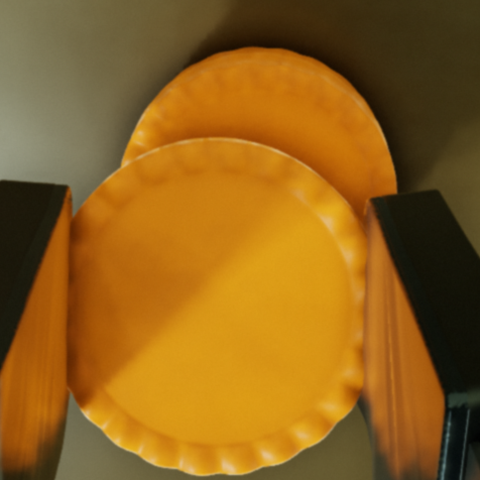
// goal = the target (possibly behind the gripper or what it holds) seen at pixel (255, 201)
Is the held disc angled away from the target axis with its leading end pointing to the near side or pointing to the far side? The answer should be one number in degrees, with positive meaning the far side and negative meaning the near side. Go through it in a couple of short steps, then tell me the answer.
Leading end at [214, 296]
10 mm back along its center line: [215, 318]
If it were straight, that would be at [207, 344]
The difference has a component of 24.7 px to the near side
At about 9.83 px/mm, that's 24.7 / 9.83 = 2.5 mm
Its back end leans asin(2.5 / 10) = 14° that way, so its leading end points to the far side
Final answer: +14
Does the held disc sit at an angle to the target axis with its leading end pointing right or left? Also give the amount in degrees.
3° left
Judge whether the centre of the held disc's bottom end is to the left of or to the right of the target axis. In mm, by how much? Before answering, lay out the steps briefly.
Leading end at [214, 296], target at [255, 201]
Gap along the axis ≈ 17.5 mm
Pushed straight on, it lands at [223, 229]
Its miss has a component of 29.0 px left
Scale that way ≈ 8.71 px/mm
Offset = 29.0 / 8.71 = 3.3 mm
Final answer: 3.3 mm left
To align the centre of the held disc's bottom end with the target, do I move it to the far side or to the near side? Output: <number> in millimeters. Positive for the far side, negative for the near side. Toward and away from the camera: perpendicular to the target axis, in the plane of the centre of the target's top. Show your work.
Leading end at [214, 296], target at [255, 201]
Gap along the axis ≈ 17.5 mm
Pushed straight on, it lands at [223, 229]
Its miss has a component of 31.7 px to the far side
Scale that way ≈ 8.09 px/mm
Offset = 31.7 / 8.09 = 3.9 mm
Final answer: -3.9
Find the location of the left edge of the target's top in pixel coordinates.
[116, 186]
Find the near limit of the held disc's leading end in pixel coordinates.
[228, 137]
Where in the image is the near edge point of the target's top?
[270, 64]
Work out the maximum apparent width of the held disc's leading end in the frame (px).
319
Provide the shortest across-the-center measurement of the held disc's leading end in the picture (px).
313
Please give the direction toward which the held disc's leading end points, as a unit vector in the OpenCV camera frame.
[0.02, -0.07, 1.00]
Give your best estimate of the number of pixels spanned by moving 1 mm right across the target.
8.8
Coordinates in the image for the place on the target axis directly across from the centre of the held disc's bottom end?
[251, 264]
